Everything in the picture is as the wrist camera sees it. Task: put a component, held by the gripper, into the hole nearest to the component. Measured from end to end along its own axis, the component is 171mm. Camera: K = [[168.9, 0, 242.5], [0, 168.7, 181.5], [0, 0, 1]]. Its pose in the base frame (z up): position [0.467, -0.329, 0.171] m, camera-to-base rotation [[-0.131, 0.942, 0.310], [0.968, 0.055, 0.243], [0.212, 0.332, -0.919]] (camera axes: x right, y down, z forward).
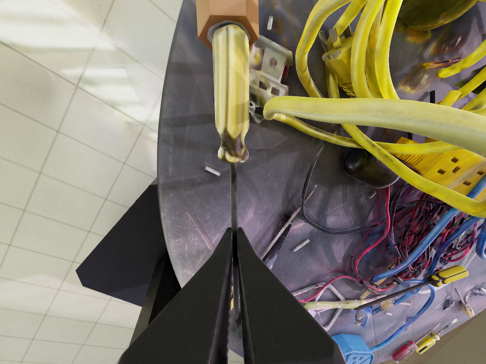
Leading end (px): (230, 31)
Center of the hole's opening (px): (228, 38)
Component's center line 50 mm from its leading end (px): (232, 134)
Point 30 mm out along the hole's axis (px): (230, 97)
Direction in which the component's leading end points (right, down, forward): [-0.01, -0.98, -0.18]
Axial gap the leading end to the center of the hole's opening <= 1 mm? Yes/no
Yes
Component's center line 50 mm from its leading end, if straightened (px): (233, 133)
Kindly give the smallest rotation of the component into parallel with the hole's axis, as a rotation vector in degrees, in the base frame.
[0, -4, 0]
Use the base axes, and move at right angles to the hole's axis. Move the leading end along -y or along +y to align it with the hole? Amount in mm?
0 mm
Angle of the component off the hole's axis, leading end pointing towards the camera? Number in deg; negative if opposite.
4
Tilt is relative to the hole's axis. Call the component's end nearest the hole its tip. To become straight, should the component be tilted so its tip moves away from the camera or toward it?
It should be tilted so its tip moves away from the camera.
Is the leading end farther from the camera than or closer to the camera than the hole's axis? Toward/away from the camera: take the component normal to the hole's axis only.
Closer
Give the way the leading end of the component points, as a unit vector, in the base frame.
[-0.98, -0.11, -0.17]
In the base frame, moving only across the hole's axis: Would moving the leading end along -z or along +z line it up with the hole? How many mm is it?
-z, 5 mm
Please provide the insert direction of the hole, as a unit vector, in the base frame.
[-0.96, -0.11, -0.24]
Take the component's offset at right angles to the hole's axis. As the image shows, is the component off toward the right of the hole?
Yes
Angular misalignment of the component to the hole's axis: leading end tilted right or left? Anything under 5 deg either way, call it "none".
none
